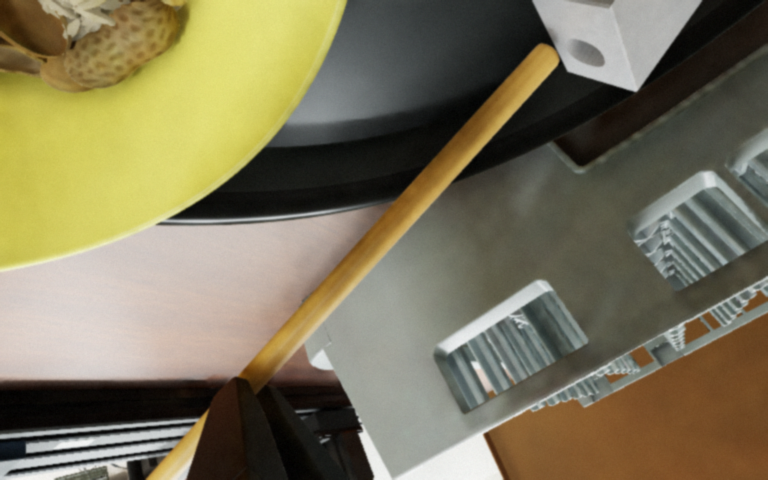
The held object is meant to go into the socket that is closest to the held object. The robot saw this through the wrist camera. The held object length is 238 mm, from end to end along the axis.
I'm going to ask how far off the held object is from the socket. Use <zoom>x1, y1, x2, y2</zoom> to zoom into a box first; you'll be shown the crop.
<zoom>440, 0, 620, 180</zoom>
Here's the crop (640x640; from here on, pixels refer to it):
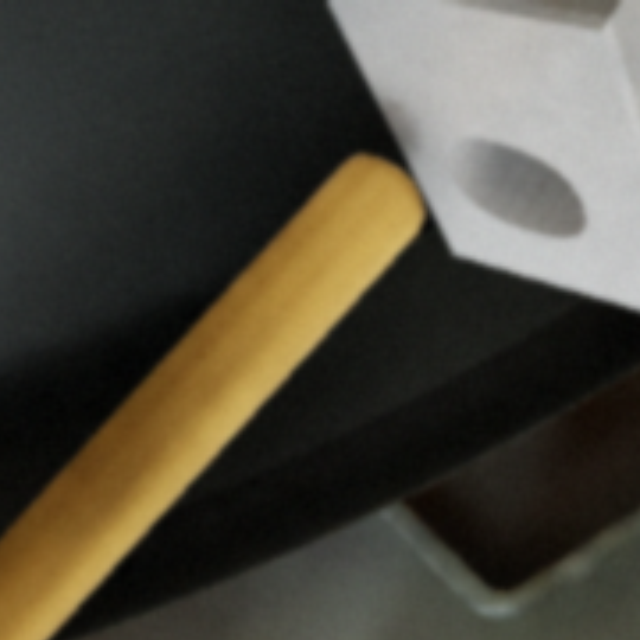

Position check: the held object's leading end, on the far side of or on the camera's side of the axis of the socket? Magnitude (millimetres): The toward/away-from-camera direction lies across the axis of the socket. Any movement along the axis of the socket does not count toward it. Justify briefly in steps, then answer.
Leading end at (394, 183), socket at (514, 188)
Gap along the axis ≈ 2.8 mm
Pushed straight in, it lands at (417, 148)
Its miss has a component of 15.7 px away from the camera
Scale that way ≈ 6.42 px/mm
Offset = 15.7 / 6.42 = 2.4 mm
=> 2.4 mm to the far side
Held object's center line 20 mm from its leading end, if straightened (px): (230, 424)
